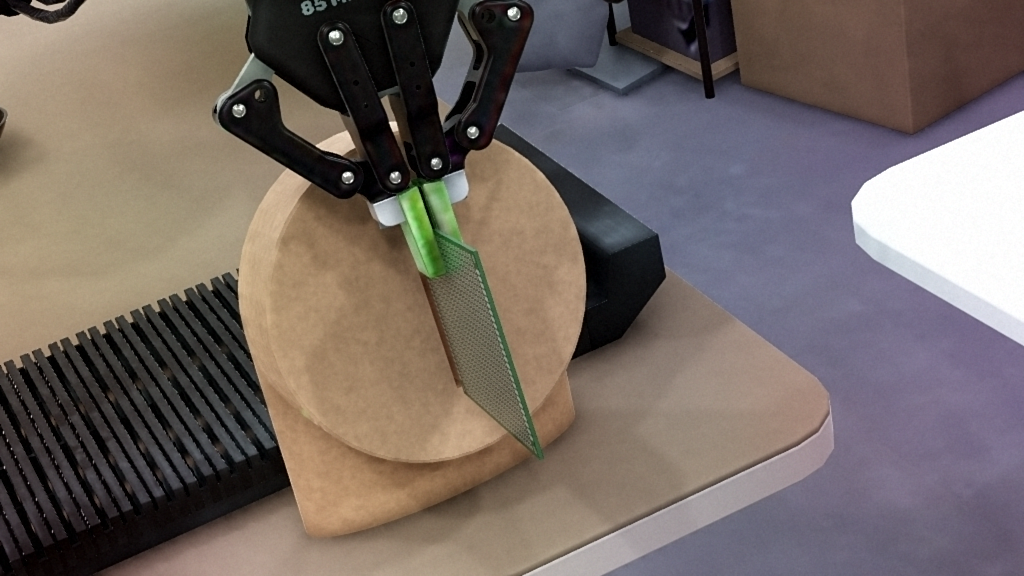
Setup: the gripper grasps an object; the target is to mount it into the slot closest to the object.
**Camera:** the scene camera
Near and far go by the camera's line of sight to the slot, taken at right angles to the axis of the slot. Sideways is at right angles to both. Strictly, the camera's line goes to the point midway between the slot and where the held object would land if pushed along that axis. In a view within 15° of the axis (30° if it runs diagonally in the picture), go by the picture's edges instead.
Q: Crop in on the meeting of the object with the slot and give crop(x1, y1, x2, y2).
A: crop(340, 140, 650, 450)
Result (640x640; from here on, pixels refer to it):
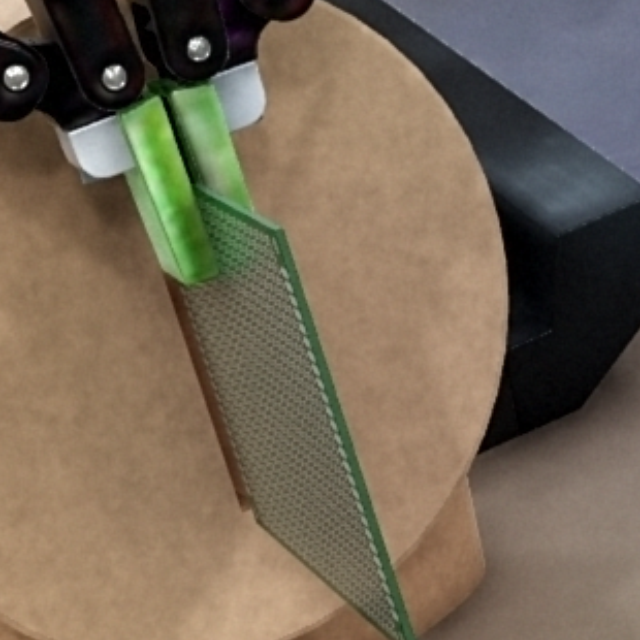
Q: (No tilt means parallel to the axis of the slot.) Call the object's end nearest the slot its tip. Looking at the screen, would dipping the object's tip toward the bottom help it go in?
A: Yes
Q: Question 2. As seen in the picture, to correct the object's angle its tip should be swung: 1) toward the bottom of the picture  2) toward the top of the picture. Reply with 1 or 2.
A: 1
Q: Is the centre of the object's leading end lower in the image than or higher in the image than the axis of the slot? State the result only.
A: Lower
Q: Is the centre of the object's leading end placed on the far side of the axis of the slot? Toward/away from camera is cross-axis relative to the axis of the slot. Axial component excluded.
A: Yes
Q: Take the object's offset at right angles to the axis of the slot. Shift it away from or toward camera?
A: Toward
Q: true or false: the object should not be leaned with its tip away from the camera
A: true
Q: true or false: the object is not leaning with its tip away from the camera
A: false
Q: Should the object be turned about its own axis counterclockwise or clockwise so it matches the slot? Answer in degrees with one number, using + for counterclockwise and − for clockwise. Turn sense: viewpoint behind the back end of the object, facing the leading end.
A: +0.6
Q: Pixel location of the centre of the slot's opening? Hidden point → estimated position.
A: [190, 323]
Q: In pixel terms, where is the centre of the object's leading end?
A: [200, 340]
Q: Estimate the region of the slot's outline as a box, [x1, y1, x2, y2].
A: [116, 128, 262, 513]
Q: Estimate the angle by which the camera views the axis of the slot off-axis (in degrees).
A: 21.0
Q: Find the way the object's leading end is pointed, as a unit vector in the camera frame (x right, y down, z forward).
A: [-0.25, -0.14, 0.96]
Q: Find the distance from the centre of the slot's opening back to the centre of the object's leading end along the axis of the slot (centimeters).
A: 0.5
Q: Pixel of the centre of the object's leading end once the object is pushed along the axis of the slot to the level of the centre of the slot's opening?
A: [191, 336]
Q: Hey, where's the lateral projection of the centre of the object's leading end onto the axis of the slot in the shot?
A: [199, 326]
